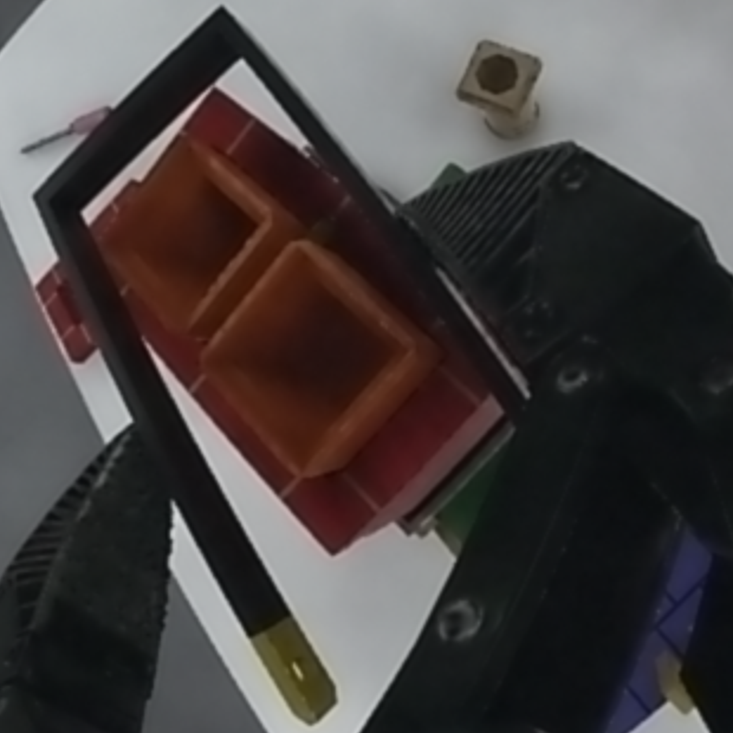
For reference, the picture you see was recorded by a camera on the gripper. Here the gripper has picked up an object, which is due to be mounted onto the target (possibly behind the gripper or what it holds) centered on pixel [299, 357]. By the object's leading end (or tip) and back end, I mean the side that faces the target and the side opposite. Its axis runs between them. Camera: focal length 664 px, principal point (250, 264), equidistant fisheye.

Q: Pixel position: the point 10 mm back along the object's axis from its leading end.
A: (267, 341)
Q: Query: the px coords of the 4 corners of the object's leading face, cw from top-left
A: (64, 206), (247, 28), (628, 543), (327, 706)
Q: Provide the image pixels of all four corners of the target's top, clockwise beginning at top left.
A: (297, 229), (428, 349), (301, 488), (190, 362)
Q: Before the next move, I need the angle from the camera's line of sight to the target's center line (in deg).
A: 25°
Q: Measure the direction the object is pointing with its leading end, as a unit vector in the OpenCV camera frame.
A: [0.49, 0.18, 0.86]
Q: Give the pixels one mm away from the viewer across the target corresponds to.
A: 3.9
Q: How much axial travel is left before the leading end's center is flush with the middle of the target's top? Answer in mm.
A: 2.0 mm
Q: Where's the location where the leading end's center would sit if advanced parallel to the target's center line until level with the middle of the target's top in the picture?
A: (291, 345)
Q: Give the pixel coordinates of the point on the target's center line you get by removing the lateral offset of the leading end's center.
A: (296, 356)
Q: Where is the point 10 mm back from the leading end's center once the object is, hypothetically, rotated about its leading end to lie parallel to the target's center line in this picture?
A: (267, 341)
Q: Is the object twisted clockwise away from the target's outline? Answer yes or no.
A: Yes
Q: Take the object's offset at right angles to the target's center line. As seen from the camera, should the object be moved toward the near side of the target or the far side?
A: near
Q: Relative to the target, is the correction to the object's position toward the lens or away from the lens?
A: Toward the lens
